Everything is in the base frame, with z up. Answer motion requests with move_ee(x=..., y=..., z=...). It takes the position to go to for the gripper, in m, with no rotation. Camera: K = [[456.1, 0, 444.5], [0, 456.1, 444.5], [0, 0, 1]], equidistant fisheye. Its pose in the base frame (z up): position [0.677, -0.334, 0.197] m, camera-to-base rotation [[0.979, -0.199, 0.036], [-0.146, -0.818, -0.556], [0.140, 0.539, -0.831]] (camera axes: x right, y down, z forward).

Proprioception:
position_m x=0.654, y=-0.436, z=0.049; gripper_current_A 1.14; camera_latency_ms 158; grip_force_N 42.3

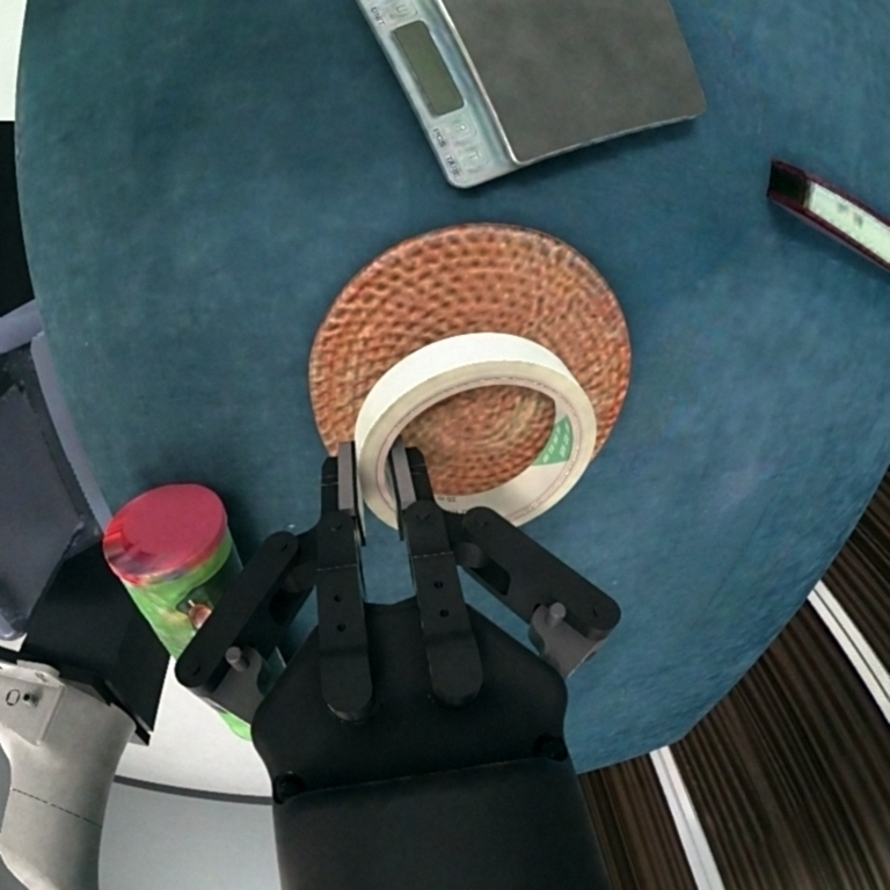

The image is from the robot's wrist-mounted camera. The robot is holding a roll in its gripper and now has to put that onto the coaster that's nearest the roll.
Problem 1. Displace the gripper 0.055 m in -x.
move_ee(x=0.599, y=-0.436, z=0.049)
